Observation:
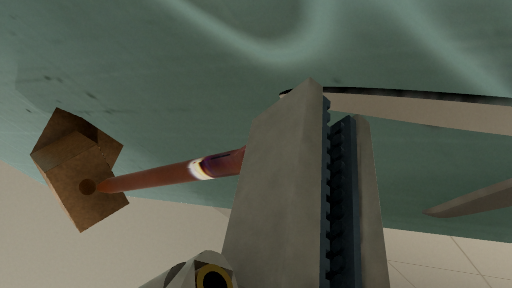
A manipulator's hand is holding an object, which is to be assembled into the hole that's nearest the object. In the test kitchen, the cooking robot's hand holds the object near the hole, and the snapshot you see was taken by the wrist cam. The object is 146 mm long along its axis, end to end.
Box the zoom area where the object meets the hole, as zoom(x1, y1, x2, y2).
zoom(50, 150, 150, 250)
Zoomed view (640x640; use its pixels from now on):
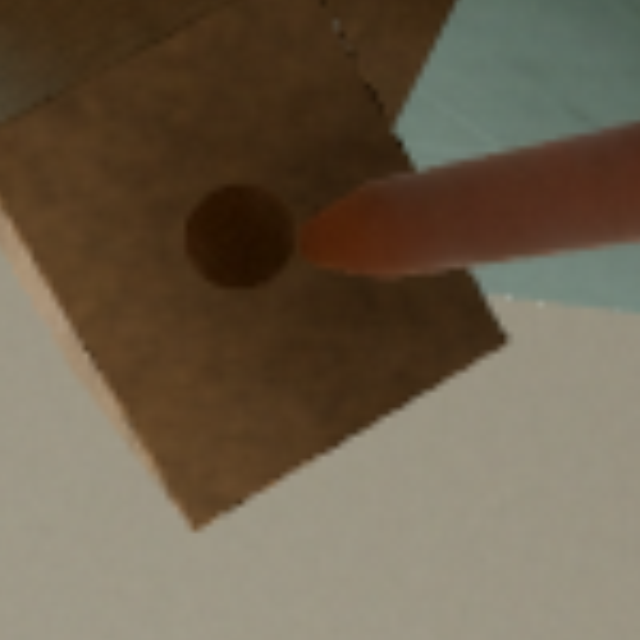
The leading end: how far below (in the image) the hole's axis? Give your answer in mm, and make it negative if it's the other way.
-1.0
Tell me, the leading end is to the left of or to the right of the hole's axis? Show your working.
Leading end at x=323, y=240, hole at x=240, y=237
Gap along the axis ≈ 8.1 mm
Pushed straight in, it lands at x=296, y=216
Its miss has a component of 57.0 px right
Scale that way ≈ 14.41 px/mm
Offset = 57.0 / 14.41 = 4.0 mm
Final answer: Right
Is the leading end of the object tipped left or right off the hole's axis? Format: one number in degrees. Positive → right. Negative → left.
-6
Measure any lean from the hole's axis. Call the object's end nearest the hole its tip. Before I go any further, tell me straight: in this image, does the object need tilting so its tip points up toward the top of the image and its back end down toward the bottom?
Yes
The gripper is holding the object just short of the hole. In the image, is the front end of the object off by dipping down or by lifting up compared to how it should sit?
down
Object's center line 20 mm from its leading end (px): x=426, y=220
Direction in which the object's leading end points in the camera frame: [-0.56, 0.13, 0.82]
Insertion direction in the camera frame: [-0.48, -0.15, 0.87]
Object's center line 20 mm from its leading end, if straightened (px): x=399, y=306
